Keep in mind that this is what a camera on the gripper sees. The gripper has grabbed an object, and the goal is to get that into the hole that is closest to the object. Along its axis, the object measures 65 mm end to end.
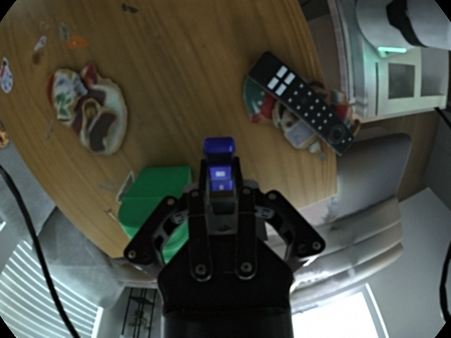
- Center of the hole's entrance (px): (223, 208)
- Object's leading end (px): (221, 188)
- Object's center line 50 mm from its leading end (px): (219, 152)
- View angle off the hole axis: 33°
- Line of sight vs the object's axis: 39°
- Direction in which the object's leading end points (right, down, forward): [0.02, 0.70, 0.71]
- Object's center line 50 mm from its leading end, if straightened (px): (220, 152)
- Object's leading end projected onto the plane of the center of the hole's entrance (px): (222, 206)

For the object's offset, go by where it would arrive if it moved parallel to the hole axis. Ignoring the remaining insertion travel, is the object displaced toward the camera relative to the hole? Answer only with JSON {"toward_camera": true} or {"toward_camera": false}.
{"toward_camera": false}
